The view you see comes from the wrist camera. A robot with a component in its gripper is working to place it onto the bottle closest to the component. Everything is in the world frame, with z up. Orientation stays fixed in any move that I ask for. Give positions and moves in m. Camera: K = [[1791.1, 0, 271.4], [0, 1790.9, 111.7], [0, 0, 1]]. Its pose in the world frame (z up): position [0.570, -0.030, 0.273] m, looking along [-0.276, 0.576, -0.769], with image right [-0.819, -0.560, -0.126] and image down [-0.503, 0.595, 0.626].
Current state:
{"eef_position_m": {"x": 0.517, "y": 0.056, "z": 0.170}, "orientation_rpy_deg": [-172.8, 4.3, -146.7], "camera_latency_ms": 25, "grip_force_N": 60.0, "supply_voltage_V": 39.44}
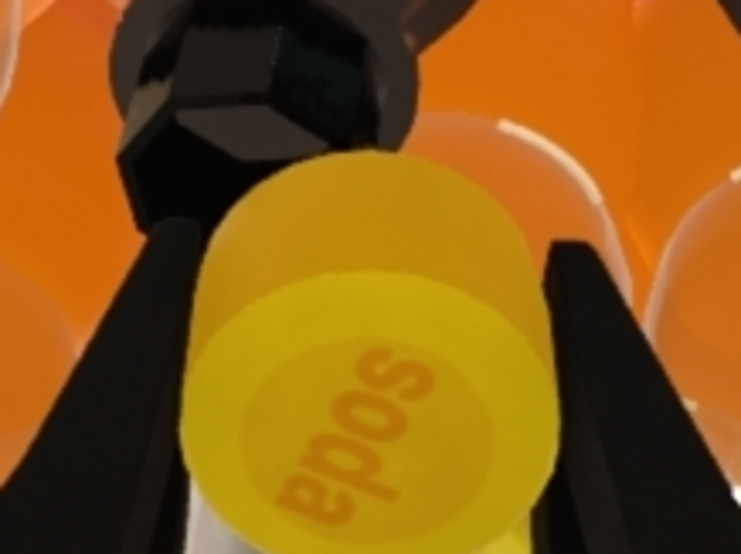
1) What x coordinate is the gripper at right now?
0.517

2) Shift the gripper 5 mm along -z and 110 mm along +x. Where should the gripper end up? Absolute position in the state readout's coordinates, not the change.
{"x": 0.627, "y": 0.056, "z": 0.165}

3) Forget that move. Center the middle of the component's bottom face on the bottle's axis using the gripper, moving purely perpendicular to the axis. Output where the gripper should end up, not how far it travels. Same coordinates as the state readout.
{"x": 0.526, "y": 0.065, "z": 0.170}
